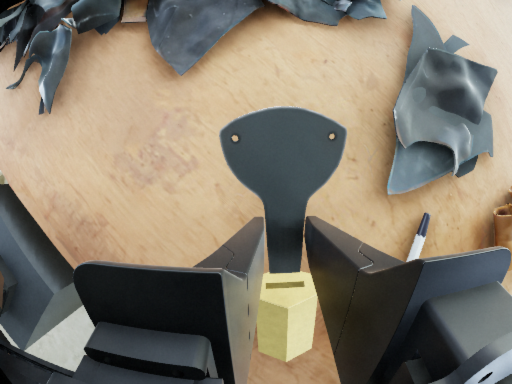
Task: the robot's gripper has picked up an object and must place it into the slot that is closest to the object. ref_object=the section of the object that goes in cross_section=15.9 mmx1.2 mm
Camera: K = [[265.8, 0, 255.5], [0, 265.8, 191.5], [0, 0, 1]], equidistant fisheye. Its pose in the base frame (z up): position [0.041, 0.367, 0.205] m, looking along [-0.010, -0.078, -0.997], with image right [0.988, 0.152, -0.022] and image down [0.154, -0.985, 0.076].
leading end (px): (284, 272)
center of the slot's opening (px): (285, 285)
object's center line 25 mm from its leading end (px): (284, 225)
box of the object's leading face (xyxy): [269, 270, 300, 273]
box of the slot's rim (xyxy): [265, 281, 305, 288]
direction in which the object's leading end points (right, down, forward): [0.05, 0.94, 0.35]
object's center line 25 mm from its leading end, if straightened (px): (284, 223)
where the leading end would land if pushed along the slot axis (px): (284, 290)

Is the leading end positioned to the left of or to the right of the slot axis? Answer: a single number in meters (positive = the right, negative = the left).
-0.0003

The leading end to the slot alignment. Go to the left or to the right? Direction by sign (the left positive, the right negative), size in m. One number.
-0.0003

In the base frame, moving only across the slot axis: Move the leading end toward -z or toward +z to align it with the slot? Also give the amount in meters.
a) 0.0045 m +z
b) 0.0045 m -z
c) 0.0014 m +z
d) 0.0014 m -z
b

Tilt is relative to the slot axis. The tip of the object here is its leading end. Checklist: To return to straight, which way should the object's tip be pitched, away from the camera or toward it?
The tip should be pitched 3° toward the camera.

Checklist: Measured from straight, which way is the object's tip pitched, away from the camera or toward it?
The tip is pitched 3° away from the camera.

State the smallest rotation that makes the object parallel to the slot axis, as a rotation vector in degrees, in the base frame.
[-3, -1, 0]

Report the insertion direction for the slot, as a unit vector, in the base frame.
[0.19, -0.96, -0.22]

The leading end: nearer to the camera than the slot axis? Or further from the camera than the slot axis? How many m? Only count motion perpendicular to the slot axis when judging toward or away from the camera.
0.0047 m nearer

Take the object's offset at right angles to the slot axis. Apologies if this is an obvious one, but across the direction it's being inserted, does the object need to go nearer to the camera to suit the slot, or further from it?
further

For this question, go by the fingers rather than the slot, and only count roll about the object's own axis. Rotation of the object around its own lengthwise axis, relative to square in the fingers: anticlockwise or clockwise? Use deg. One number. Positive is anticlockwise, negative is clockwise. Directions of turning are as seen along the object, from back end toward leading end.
-1

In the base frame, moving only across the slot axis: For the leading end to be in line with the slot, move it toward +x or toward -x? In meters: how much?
0.0005 m +x
